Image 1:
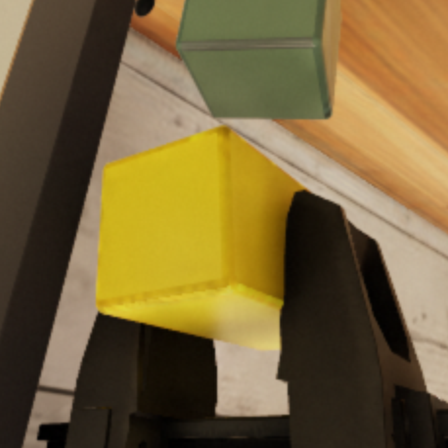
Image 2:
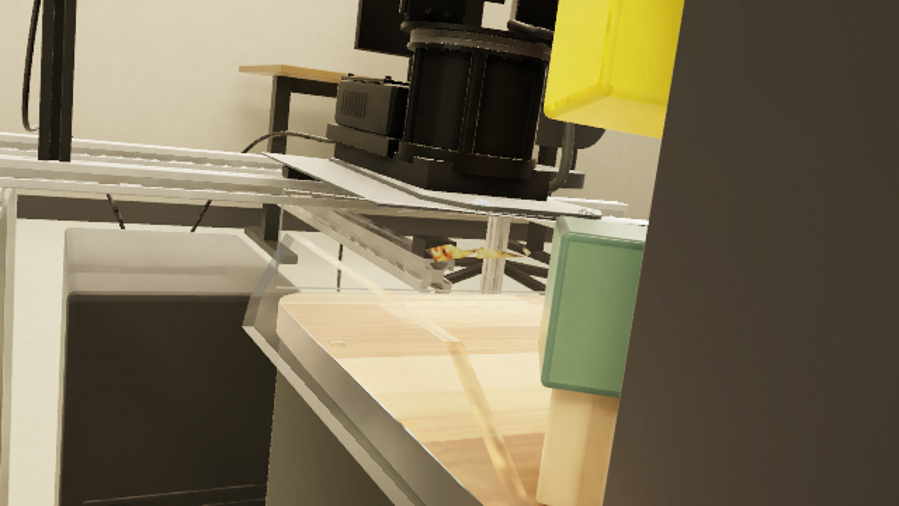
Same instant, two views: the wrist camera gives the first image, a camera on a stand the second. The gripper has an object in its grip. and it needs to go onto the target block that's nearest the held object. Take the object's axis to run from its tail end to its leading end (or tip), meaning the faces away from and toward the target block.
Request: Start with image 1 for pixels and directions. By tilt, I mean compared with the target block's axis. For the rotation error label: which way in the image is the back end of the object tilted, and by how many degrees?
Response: Right, 9.7°
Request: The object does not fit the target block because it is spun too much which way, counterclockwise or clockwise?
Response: counterclockwise
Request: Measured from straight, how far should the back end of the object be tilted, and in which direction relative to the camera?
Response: 2.8°, away from the camera
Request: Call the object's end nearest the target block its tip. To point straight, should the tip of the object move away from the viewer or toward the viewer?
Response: toward
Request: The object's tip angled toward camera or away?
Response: away
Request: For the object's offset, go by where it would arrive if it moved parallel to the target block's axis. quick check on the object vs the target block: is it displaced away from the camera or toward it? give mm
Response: away from the camera, 12.3 mm
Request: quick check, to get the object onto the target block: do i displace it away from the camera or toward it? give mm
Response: toward the camera, 12.3 mm
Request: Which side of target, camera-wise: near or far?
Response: Far.
